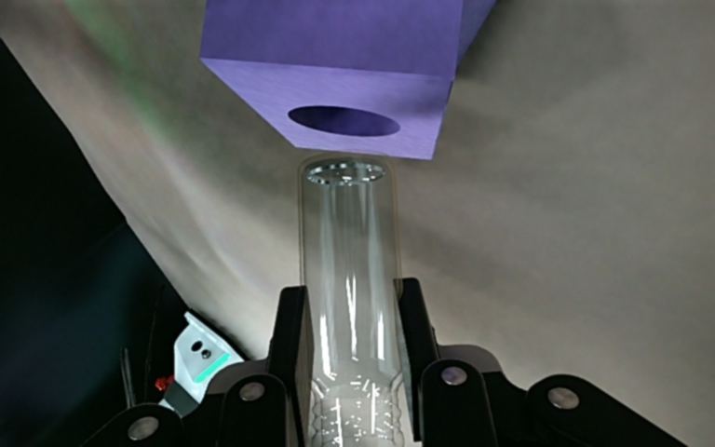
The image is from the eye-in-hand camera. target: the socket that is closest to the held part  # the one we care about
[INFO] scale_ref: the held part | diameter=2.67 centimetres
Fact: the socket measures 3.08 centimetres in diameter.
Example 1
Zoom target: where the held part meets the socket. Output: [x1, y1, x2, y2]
[140, 7, 580, 447]
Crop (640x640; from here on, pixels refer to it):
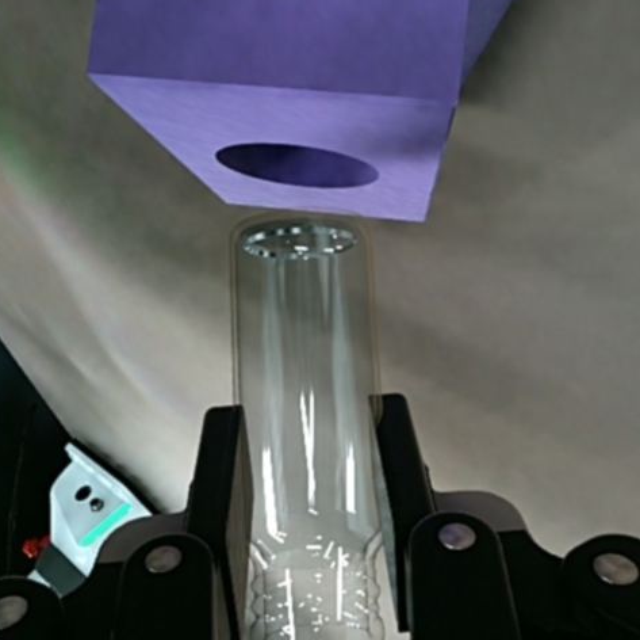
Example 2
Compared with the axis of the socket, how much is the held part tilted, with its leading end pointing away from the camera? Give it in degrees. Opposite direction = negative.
+6
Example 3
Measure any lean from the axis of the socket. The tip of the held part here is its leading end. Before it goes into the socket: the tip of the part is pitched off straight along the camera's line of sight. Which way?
Away from the lens
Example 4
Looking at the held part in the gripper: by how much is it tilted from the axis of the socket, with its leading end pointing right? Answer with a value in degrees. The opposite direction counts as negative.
-9
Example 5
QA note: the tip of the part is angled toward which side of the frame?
Left
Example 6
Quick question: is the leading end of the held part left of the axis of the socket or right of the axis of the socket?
right
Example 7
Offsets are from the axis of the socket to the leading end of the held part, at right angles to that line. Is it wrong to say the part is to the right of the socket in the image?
No
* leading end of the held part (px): (300, 222)
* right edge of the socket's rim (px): (378, 178)
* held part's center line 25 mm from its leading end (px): (305, 356)
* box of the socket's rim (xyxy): [215, 142, 379, 188]
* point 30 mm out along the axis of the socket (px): (279, 327)
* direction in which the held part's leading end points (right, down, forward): [-0.04, -0.99, 0.13]
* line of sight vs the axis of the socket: 76 degrees
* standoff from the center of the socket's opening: 10.2 mm
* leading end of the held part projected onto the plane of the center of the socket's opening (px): (306, 169)
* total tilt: 10 degrees
